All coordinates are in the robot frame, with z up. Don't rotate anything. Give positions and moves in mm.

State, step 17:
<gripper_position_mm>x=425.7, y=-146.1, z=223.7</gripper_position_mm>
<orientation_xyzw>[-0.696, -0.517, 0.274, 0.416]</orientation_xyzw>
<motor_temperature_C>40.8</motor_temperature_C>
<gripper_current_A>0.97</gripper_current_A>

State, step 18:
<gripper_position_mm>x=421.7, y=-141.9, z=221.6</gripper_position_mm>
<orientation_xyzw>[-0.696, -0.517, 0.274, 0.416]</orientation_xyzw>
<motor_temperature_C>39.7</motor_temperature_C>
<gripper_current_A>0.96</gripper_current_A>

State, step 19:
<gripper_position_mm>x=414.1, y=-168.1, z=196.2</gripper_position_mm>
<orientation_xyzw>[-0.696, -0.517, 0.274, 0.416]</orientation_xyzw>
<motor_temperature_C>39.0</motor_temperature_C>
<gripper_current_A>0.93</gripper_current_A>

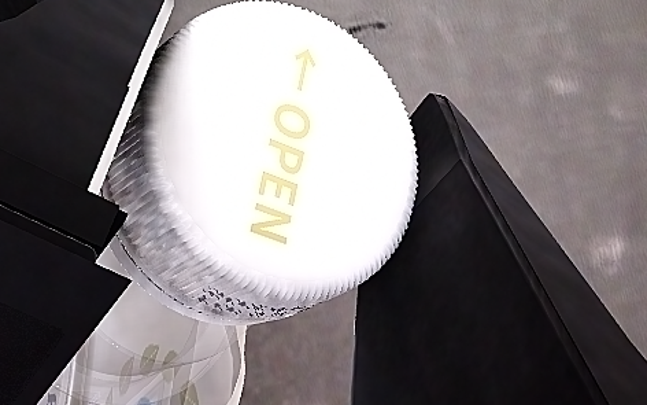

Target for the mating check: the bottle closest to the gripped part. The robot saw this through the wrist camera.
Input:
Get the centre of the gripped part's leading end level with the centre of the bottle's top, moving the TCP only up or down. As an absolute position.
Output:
x=414.1, y=-168.1, z=190.7
